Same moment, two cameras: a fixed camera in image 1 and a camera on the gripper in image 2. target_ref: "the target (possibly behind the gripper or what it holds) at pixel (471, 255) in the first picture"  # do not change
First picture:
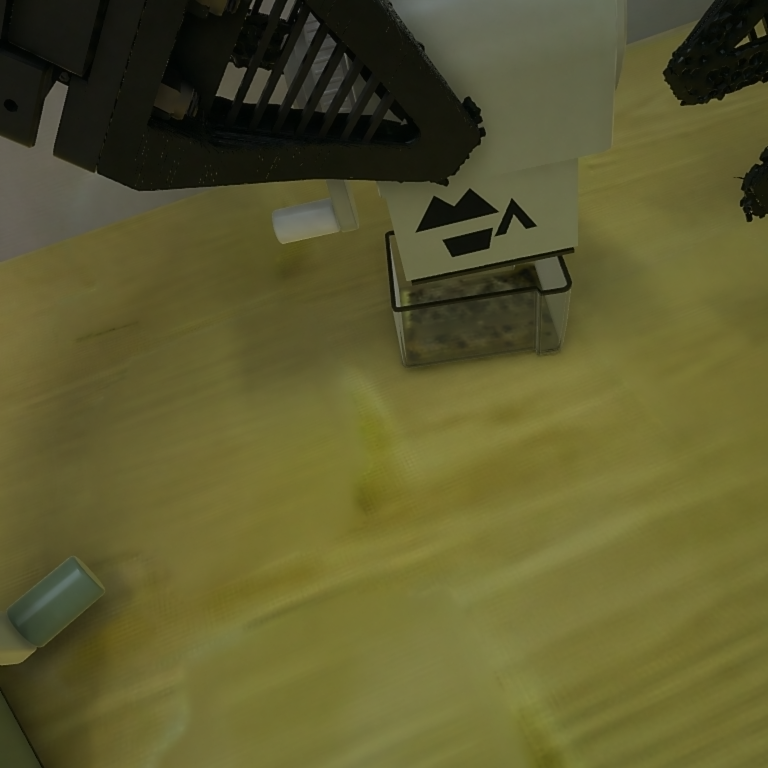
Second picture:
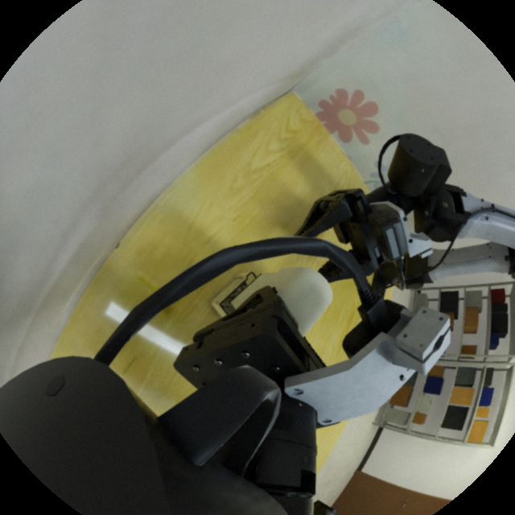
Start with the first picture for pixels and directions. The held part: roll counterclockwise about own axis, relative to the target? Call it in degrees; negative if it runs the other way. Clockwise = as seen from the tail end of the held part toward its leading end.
0
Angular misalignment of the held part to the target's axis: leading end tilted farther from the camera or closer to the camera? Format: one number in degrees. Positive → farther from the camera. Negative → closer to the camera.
0
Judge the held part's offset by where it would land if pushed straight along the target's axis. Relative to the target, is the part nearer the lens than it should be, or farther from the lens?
Nearer
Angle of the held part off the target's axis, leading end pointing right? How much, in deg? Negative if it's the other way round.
3
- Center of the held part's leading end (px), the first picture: [478, 220]
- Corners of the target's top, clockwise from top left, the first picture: [383, 227], [542, 199], [576, 287], [392, 317]
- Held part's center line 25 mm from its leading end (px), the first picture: [469, 147]
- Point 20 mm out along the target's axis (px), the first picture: [467, 204]
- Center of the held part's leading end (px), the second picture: [258, 303]
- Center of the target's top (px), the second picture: [247, 302]
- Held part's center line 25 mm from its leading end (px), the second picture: [271, 306]
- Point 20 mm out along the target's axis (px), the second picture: [257, 303]
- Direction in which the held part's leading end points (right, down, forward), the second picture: [-0.53, 0.08, 0.85]
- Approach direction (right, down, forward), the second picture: [-0.56, 0.10, 0.82]
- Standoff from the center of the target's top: 15.8 mm
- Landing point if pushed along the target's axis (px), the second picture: [250, 302]
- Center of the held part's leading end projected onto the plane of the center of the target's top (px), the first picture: [481, 260]
